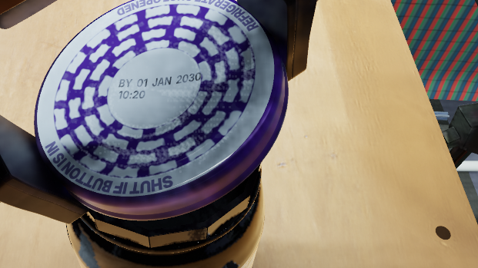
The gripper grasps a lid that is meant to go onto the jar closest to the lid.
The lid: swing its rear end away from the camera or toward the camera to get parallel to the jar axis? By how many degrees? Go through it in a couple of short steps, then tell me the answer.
Lower end at [163, 102]
10 mm back along its center line: [149, 80]
If it were straight, that would be at [161, 75]
The difference has a component of 2.5 px toward the camera
At about 2.87 px/mm, that's 2.5 / 2.87 = 0.9 mm
Its rear end leans asin(0.9 / 10) = 5° that way, so its lower end points away from the camera
=> Away, 5 degrees
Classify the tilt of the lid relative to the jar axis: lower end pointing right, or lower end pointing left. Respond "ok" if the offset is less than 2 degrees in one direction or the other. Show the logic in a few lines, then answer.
Lower end at [163, 102]
10 mm back along its center line: [149, 80]
If it were straight, that would be at [161, 75]
The difference has a component of 12.4 px left
At about 4.06 px/mm, that's 12.4 / 4.06 = 3.1 mm
Its rear end leans asin(3.1 / 10) = 18° that way, so its lower end points right
=> Right
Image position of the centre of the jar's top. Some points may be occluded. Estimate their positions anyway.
[164, 145]
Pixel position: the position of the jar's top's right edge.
[262, 140]
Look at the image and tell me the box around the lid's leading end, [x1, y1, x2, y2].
[48, 9, 288, 221]
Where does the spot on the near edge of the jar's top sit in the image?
[169, 236]
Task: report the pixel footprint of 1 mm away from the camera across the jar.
2.6
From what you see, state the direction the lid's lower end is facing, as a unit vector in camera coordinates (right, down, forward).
[0.22, 0.46, 0.86]
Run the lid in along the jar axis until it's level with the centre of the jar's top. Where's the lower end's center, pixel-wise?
[165, 145]
